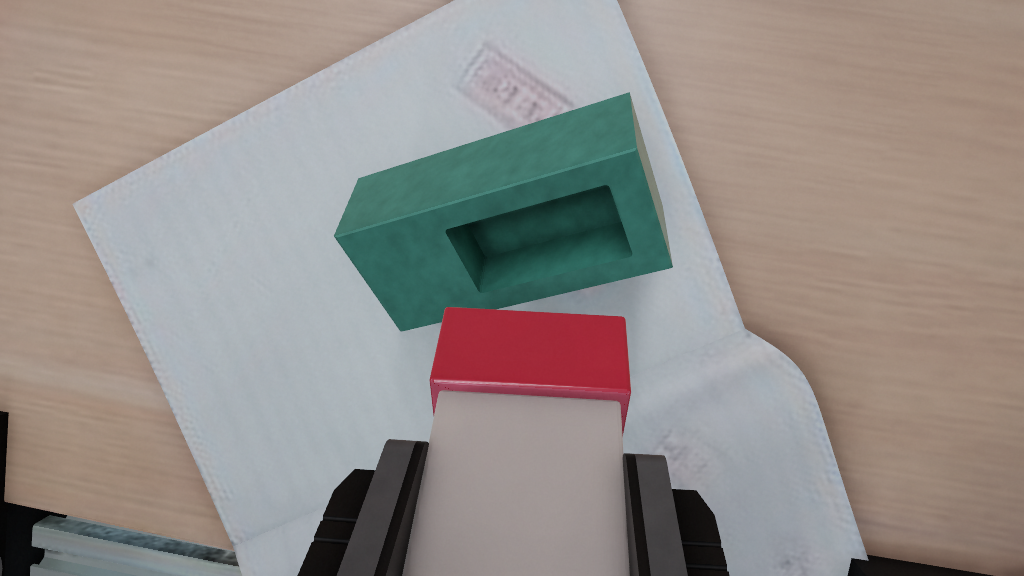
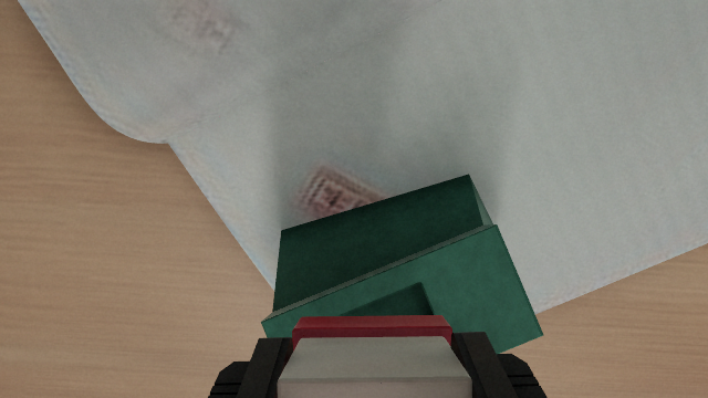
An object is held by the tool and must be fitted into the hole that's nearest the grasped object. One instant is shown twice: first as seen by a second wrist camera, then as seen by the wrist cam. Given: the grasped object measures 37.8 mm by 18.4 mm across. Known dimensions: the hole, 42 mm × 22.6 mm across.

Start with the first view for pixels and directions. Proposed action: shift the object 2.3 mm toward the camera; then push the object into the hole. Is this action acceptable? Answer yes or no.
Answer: No. Roll the object 22 deg counterclockwise, as seen from its rear end. Then make that move, and guide it straight in.
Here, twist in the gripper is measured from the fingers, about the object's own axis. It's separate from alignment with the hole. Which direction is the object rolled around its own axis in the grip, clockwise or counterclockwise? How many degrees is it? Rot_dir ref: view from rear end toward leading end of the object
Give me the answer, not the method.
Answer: clockwise, 1 deg
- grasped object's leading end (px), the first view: (533, 340)
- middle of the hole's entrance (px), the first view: (539, 243)
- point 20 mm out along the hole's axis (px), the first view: (535, 298)
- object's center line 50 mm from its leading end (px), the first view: (518, 562)
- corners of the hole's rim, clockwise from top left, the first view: (444, 230), (608, 184), (633, 256), (479, 293)
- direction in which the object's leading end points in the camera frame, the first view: [0.07, -0.66, 0.75]
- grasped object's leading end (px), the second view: (372, 350)
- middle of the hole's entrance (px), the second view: (372, 341)
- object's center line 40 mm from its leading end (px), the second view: (373, 385)
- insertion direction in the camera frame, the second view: [0.02, 0.04, 1.00]
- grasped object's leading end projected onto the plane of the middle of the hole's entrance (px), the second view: (371, 333)
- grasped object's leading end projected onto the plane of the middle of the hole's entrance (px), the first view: (539, 250)
